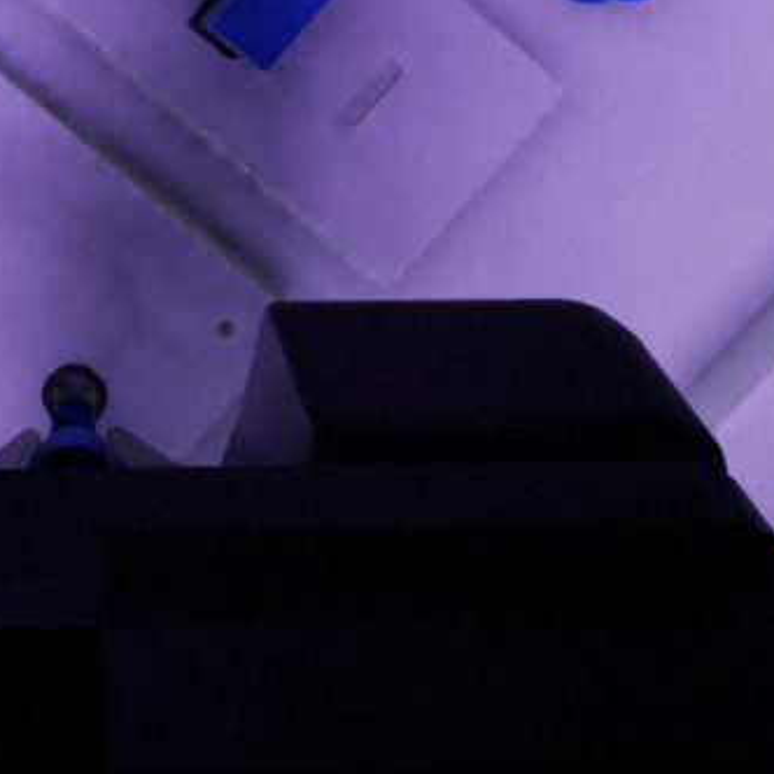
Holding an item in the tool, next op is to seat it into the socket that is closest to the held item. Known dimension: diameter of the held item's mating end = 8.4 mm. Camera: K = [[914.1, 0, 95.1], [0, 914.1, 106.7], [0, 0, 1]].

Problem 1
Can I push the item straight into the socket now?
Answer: No. Tilt the item's rear end 4° away from the camera, pivoting on its leading end. Shift the item 2.8 mm towards the camera. Then guide it straight in.
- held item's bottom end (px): (72,416)
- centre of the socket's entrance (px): (74,396)
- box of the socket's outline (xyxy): [51, 374, 97, 417]
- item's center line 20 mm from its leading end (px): (73,462)
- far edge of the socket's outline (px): (73,417)
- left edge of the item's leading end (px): (50,415)
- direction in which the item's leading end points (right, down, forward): [-0.03, -0.05, 1.00]
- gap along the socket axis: 2.7 mm
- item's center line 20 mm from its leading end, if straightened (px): (70,470)
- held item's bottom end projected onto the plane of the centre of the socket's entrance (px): (73,410)
